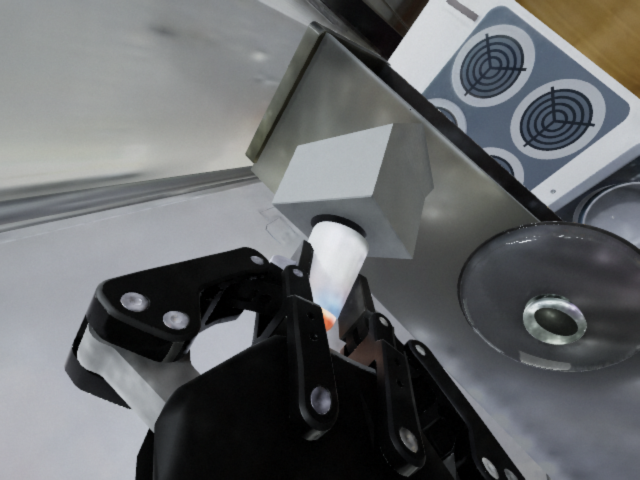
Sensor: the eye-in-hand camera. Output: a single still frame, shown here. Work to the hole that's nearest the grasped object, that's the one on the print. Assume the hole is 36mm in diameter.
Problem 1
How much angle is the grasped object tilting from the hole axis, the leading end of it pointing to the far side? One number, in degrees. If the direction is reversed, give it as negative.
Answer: 1
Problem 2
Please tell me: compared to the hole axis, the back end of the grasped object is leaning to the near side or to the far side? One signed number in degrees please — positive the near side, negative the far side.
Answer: 1
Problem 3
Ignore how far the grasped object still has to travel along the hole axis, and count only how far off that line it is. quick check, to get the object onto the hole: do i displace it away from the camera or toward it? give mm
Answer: away from the camera, 3 mm
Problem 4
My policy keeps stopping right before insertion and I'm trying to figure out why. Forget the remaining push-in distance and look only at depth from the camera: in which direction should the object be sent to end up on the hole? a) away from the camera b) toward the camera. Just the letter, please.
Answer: a
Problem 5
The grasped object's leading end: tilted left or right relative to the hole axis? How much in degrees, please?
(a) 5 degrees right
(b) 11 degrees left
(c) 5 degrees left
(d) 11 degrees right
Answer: a
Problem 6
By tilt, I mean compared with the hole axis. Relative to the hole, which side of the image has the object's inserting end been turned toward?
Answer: Right
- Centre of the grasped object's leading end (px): (341, 238)
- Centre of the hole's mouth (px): (338, 230)
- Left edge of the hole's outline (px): (310, 221)
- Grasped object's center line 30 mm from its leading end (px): (321, 282)
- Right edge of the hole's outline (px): (366, 239)
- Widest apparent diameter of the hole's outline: 59 px
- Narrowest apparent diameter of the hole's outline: 26 px
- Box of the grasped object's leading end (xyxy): [314, 220, 369, 253]
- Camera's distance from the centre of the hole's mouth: 17.8 cm
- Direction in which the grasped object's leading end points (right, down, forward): [0.39, -0.83, 0.40]
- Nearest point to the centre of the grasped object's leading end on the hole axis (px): (335, 238)
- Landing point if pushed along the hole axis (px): (344, 229)
